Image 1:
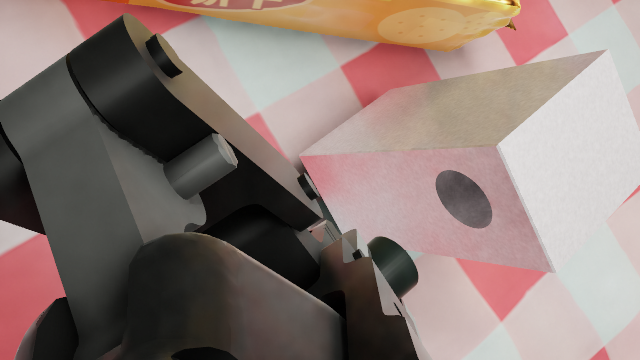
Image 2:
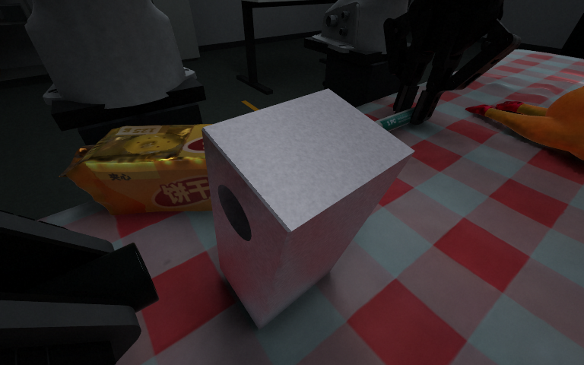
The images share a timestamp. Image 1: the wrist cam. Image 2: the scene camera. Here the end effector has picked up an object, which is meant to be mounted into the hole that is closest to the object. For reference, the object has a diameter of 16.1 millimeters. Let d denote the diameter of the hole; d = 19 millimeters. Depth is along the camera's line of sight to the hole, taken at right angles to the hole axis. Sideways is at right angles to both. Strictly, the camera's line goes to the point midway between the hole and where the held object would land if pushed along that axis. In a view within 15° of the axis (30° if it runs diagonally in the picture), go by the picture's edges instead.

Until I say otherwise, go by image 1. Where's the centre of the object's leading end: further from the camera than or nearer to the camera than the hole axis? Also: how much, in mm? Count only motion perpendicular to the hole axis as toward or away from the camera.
3.0 mm further
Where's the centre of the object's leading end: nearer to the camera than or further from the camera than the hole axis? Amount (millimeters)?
3.0 mm further
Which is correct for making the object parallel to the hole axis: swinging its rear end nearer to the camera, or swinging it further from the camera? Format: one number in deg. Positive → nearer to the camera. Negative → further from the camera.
-4
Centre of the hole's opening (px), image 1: (463, 199)
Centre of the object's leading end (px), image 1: (394, 261)
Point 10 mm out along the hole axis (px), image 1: (439, 220)
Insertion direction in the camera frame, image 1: [0.72, -0.54, 0.43]
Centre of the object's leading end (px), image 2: (147, 270)
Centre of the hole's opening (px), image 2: (233, 213)
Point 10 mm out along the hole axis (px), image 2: (202, 229)
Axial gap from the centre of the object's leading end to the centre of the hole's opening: 26.3 mm
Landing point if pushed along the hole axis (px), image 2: (236, 221)
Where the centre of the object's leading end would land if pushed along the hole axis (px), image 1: (458, 204)
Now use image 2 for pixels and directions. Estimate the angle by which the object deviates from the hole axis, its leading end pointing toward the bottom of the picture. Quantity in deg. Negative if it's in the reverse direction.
3
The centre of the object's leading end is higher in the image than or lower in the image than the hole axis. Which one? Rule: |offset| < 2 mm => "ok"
Lower
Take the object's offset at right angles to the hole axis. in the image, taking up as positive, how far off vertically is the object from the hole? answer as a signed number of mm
-2.7 mm
